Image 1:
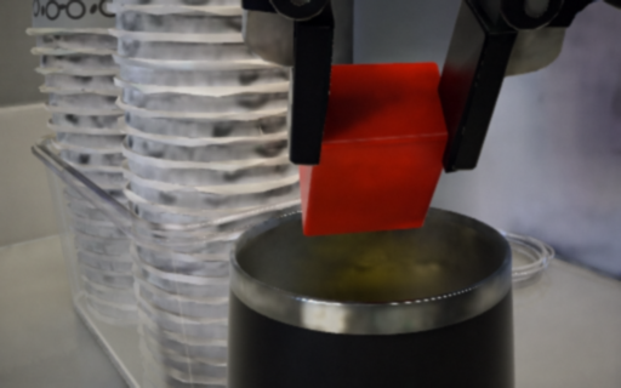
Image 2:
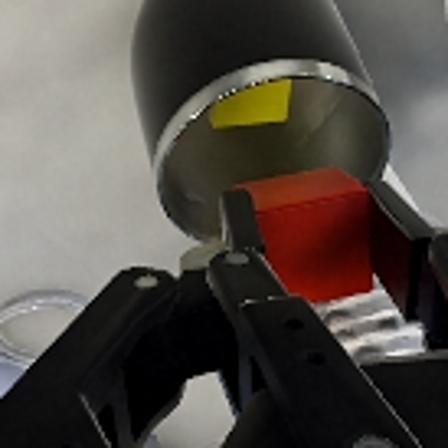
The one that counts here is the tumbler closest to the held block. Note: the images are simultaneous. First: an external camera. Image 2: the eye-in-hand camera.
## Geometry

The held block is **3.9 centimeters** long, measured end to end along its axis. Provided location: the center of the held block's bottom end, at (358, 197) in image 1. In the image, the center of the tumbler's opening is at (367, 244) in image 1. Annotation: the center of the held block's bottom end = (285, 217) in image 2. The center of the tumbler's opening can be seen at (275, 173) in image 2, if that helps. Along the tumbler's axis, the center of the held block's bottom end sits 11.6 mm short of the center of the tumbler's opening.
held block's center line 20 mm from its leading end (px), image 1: (368, 145)
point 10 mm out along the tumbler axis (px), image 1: (367, 211)
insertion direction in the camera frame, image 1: [0.03, 0.96, 0.29]
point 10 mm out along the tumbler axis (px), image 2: (282, 194)
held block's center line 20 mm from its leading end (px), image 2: (298, 239)
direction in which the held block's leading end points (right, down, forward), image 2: [-0.04, -0.25, 0.97]
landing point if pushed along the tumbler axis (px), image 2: (277, 192)
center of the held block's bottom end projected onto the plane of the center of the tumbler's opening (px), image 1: (358, 234)
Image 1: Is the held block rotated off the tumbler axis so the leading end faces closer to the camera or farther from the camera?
farther
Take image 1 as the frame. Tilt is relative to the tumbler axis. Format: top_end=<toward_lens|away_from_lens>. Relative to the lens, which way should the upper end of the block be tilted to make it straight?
top_end=away_from_lens
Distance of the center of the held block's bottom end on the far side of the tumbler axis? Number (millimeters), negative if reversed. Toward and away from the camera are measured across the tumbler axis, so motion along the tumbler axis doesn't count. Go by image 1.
8.6
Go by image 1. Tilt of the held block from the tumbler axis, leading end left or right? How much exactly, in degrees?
8° left
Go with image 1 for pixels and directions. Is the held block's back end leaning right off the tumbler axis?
yes
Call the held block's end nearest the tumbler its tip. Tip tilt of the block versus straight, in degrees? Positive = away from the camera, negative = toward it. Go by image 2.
+28°
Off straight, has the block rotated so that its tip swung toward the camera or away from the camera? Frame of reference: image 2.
Away from the camera
